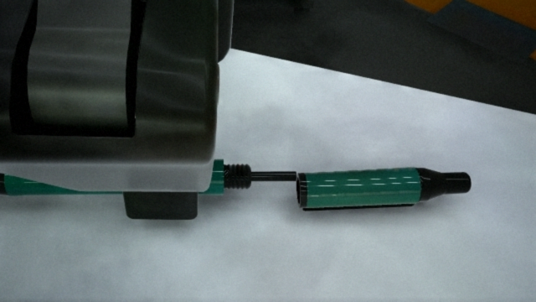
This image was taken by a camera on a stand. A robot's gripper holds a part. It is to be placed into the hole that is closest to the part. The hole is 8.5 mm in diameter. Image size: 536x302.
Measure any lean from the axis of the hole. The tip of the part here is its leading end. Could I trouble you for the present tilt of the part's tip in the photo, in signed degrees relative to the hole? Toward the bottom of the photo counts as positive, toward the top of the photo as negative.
+2.3°
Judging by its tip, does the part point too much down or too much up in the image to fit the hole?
down
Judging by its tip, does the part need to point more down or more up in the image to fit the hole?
up
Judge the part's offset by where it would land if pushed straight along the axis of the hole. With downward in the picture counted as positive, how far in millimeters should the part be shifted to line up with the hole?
+4.6 mm
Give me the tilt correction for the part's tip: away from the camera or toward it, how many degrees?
Toward the camera, 3.2°
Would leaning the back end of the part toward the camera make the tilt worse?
Yes
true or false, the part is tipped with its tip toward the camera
false
